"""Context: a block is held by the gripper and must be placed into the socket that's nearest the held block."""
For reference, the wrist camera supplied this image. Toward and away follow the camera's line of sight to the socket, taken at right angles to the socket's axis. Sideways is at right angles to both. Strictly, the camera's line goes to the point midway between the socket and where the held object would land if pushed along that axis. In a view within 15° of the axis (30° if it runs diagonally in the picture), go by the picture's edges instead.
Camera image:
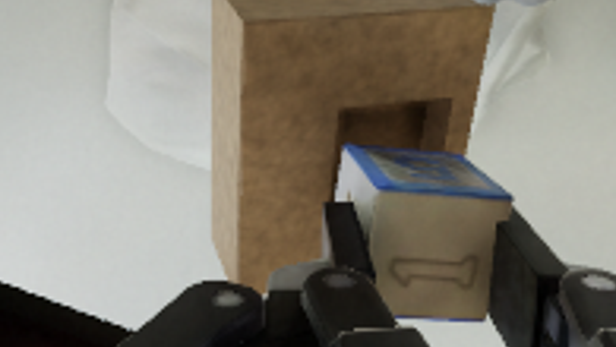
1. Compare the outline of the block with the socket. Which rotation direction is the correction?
Counterclockwise
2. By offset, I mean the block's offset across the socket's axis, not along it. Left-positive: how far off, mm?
7 mm
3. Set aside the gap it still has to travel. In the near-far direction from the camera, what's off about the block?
It's too far from the camera.
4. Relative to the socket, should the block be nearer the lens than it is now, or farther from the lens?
Nearer
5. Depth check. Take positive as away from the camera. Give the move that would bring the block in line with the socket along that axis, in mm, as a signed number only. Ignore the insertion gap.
-2
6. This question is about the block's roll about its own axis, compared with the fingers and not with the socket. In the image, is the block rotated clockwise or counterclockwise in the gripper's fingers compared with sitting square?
clockwise
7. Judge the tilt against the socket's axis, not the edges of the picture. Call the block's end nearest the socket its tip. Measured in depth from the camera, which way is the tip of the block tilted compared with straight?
Away from the camera
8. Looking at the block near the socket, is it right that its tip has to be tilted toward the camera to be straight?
Yes
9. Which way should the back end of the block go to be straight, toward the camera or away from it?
Away from the camera, by 16°.
